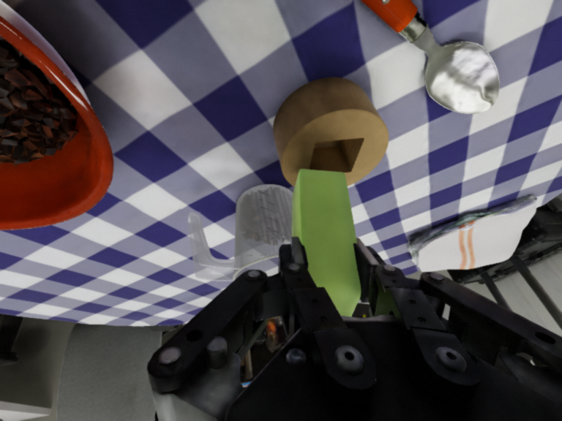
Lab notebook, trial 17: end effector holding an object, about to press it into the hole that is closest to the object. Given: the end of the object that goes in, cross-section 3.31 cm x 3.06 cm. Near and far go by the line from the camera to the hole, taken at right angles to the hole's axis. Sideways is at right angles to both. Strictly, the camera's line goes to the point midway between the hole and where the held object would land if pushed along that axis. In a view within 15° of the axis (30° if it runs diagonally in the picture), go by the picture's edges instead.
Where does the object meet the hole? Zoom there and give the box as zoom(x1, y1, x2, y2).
zoom(180, 50, 430, 300)
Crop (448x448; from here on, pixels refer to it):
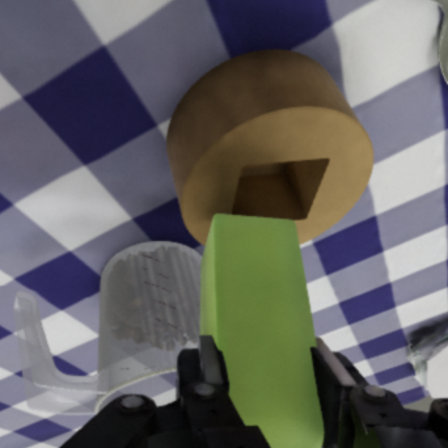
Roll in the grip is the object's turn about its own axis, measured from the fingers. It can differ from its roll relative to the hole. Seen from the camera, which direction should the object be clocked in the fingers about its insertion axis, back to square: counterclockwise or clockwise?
counterclockwise
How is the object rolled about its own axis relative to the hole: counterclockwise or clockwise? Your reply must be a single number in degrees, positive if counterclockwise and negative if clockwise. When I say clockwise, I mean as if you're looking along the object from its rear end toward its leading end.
-4.6
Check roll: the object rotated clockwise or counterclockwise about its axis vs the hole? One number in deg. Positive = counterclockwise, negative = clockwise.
-4.6
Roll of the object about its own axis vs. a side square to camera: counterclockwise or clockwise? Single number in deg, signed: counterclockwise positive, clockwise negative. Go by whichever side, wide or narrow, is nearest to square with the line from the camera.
-17.1
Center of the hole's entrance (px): [277, 194]
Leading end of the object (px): [245, 238]
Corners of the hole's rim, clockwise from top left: [240, 165], [330, 157], [307, 219], [229, 226]
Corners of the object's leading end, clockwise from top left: [214, 210], [293, 217], [271, 262], [201, 257]
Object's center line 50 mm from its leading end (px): [255, 349]
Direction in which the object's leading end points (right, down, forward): [0.00, -0.83, 0.56]
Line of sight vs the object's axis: 50.8°
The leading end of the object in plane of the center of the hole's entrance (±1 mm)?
No
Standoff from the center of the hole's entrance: 0.019 m
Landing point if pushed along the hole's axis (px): [234, 205]
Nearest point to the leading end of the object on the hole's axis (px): [290, 227]
